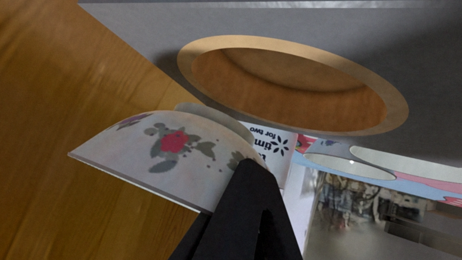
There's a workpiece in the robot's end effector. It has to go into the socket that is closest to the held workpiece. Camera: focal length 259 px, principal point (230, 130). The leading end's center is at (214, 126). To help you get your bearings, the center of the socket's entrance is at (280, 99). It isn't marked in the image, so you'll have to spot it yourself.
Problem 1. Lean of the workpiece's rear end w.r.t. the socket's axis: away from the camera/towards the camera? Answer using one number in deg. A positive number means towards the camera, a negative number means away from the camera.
10
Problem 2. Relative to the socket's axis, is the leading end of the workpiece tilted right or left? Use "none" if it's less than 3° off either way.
Right
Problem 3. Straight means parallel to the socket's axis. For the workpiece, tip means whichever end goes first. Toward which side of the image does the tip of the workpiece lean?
Right
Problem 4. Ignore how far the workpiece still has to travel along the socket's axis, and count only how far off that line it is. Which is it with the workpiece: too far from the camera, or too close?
Too far from the camera, 12.4 mm.
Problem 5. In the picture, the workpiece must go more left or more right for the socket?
More right
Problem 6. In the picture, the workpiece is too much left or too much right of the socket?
Too much left
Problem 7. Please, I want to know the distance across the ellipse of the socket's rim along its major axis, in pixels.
201
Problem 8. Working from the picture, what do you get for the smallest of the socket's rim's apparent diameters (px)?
69
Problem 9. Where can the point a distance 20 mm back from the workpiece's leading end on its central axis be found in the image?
(196, 166)
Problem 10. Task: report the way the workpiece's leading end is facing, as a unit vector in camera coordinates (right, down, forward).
[0.37, -0.87, 0.33]
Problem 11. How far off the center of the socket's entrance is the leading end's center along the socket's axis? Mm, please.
17.4 mm
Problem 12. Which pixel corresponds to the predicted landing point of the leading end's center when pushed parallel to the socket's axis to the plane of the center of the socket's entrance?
(226, 92)
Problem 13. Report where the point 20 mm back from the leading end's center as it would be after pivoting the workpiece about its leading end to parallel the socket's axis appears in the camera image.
(200, 168)
